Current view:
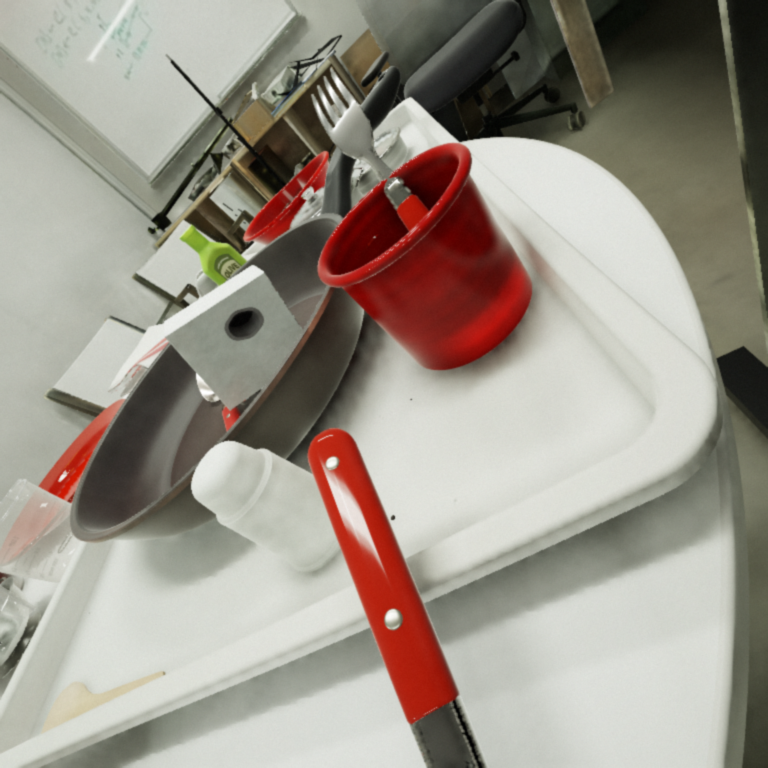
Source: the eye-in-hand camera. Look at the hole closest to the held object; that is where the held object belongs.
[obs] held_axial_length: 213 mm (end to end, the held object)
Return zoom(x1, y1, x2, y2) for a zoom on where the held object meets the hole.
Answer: zoom(40, 220, 500, 680)
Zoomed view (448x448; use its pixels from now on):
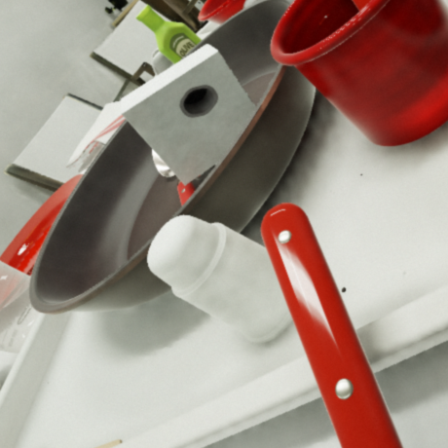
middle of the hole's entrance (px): (199, 101)
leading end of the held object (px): (277, 207)
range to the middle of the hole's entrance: 33.5 cm
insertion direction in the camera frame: [-0.43, -0.34, 0.84]

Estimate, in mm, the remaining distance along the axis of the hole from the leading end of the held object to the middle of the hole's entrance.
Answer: Can't tell exactly at this size: probably 174 to 208 mm. A closer look would settle it.
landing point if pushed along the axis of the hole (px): (198, 98)

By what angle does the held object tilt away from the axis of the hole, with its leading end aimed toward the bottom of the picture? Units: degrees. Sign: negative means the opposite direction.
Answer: -22

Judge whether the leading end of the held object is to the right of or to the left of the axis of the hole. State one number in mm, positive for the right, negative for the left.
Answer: -0.3

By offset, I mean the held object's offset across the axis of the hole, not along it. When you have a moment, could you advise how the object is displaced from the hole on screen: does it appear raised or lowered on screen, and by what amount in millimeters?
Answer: Raised, 2.6 mm

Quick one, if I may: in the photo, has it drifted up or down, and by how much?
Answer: Up, 2.6 mm
